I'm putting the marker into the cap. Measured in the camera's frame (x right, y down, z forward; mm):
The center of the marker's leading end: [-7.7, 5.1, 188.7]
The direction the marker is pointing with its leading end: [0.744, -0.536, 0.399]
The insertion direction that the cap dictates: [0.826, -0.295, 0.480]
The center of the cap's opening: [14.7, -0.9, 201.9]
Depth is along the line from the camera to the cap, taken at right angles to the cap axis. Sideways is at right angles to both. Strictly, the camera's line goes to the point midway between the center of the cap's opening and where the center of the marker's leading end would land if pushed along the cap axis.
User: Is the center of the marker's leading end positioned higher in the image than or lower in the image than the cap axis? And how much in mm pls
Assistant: 1.8 mm higher

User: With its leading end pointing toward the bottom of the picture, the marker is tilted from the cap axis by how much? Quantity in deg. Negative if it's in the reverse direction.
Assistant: -15

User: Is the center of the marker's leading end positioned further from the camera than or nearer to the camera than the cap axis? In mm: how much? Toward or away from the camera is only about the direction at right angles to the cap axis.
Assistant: 0.5 mm nearer

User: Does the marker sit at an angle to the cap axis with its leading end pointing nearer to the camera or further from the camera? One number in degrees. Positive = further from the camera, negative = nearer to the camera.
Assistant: -5
